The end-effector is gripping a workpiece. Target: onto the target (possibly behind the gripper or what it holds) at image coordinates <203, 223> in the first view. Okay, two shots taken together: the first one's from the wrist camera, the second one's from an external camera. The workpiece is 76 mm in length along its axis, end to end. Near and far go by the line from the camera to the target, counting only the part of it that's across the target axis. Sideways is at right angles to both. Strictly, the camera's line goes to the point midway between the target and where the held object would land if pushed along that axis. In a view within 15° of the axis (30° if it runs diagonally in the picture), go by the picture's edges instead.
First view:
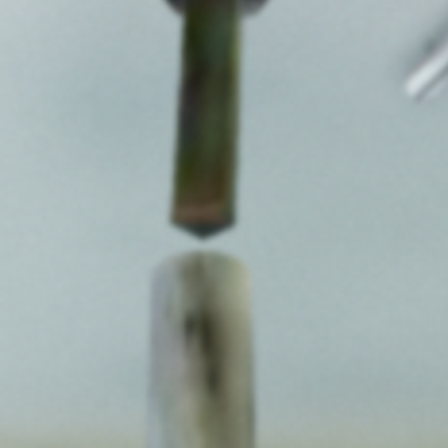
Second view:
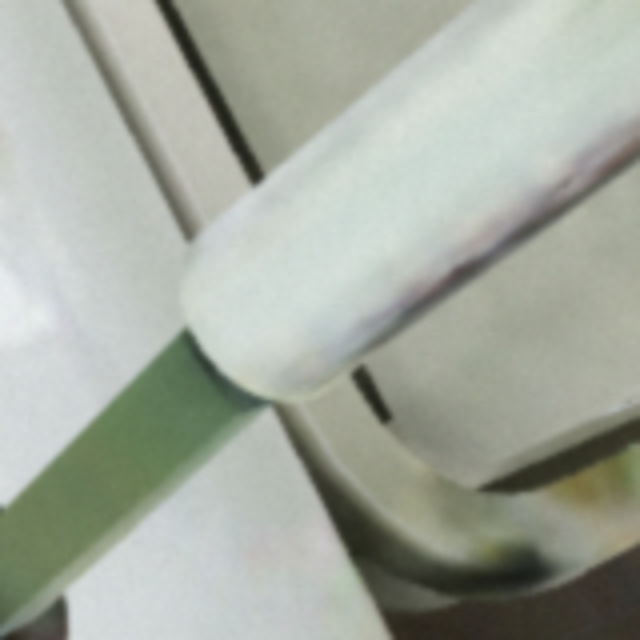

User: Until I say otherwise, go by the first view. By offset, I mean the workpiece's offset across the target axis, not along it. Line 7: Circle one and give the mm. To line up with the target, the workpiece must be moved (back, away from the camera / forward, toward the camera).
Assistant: Forward, toward the camera, 2.7 mm
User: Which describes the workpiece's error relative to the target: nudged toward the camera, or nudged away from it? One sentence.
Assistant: It's nudged away from the camera.
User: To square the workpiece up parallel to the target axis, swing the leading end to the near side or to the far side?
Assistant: near side
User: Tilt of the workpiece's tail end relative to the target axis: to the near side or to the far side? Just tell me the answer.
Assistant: near side
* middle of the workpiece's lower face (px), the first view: (201, 278)
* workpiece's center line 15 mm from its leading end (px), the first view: (201, 386)
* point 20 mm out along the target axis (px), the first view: (201, 371)
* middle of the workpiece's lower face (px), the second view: (263, 310)
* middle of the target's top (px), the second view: (247, 347)
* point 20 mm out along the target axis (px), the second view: (420, 200)
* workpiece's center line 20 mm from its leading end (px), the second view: (466, 152)
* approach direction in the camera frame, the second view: [-0.56, 0.51, 0.65]
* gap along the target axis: 6.2 mm
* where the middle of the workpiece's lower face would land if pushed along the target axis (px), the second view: (213, 353)
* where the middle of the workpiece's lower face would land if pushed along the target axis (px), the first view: (202, 234)
